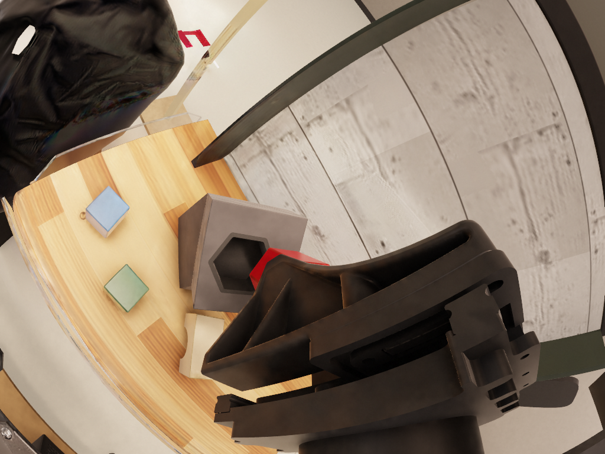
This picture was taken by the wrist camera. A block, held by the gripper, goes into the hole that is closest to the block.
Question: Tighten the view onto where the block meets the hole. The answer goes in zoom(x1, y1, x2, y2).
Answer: zoom(180, 170, 350, 340)
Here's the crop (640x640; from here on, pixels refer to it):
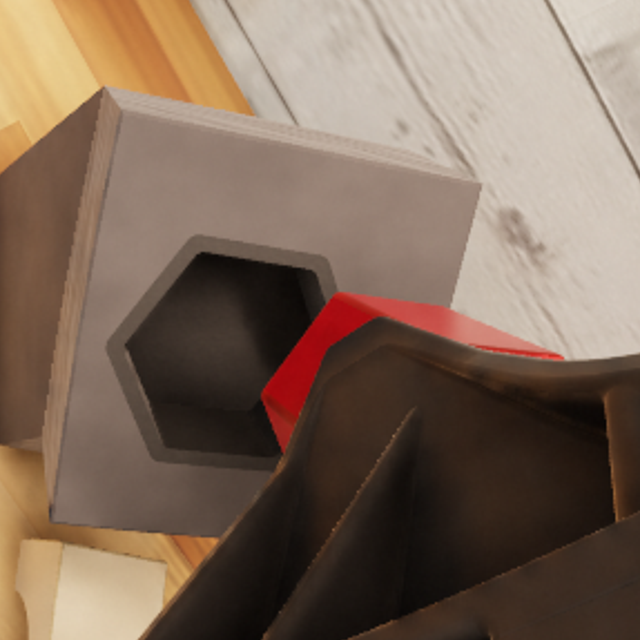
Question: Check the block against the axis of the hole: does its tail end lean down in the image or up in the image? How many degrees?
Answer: Up, 6 degrees
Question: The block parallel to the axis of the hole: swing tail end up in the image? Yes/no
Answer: No
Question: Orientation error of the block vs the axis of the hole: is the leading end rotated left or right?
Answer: Left
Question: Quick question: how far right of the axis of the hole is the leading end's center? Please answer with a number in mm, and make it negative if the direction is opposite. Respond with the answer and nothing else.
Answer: +18.9
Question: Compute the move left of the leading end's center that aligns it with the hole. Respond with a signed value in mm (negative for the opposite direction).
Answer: +18.9
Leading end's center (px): (371, 399)
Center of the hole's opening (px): (238, 359)
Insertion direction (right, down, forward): [-0.40, -0.22, 0.89]
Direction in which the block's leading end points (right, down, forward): [-0.47, -0.11, 0.87]
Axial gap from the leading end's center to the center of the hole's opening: 25.1 mm
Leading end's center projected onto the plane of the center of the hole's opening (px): (331, 351)
